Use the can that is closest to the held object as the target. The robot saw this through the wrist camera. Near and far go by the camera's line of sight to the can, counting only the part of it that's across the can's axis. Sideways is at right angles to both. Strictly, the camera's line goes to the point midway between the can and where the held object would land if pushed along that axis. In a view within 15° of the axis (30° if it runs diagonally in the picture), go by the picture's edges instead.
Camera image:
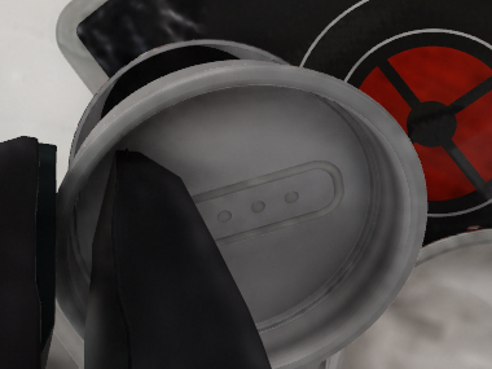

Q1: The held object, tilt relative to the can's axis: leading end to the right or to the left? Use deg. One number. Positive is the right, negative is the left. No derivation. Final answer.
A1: -3
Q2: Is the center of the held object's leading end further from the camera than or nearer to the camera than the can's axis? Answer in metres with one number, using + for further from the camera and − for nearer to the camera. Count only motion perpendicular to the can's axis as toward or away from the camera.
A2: 0.0006
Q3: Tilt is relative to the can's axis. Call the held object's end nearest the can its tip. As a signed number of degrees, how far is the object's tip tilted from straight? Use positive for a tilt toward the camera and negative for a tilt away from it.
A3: +19°
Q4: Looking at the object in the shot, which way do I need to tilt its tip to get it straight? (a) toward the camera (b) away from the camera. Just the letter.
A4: b
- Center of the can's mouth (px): (207, 180)
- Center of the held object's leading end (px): (222, 211)
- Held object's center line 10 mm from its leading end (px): (239, 247)
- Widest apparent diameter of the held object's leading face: 327 px
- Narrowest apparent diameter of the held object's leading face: 270 px
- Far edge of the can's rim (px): (258, 308)
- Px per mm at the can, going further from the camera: 4.3
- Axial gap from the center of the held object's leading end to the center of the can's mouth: 0.0194 m
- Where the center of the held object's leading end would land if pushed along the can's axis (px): (210, 182)
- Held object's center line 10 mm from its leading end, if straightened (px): (230, 231)
